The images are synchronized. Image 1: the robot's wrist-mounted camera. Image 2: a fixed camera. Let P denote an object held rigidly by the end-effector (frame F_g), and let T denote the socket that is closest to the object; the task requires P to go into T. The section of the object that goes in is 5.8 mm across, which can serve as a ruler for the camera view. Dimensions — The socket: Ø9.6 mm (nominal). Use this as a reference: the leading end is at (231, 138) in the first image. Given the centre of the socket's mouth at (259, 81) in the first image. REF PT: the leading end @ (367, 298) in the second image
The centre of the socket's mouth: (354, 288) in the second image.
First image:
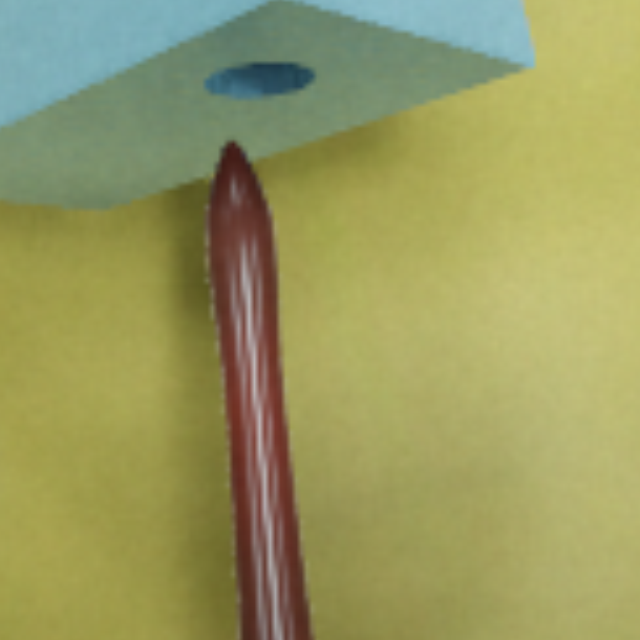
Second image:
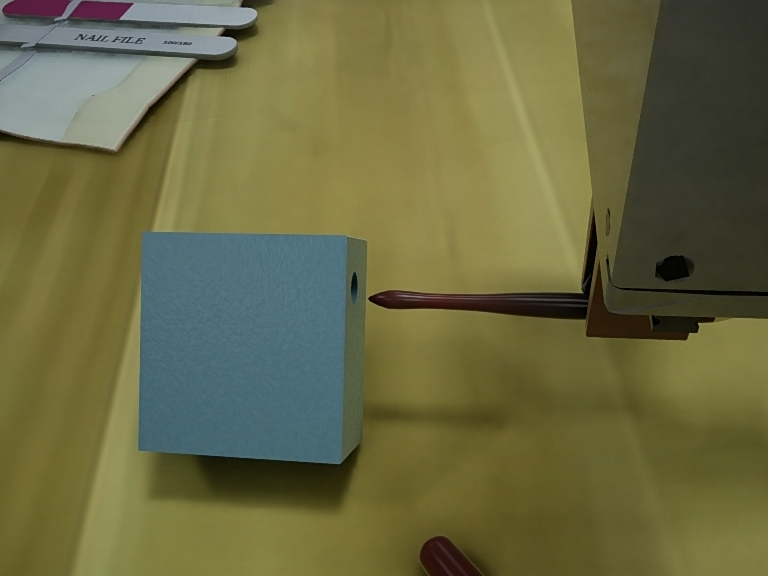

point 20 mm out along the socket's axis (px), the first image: (283, 341)
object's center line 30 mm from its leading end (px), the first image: (270, 573)
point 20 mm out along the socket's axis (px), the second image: (421, 289)
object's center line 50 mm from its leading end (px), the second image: (539, 305)
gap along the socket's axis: 4.3 mm
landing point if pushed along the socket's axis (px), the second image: (353, 298)
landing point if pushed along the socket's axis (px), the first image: (227, 88)

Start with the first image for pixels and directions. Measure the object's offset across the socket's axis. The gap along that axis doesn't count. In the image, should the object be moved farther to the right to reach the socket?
Yes

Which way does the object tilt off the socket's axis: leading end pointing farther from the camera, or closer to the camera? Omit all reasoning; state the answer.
closer

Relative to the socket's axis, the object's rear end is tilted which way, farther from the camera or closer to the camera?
farther

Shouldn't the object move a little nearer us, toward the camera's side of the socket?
Yes

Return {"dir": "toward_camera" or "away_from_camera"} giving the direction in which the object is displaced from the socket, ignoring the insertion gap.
{"dir": "away_from_camera"}

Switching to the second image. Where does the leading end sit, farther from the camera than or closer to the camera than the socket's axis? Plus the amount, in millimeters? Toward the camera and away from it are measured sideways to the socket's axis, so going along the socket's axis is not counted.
closer, 0.9 mm
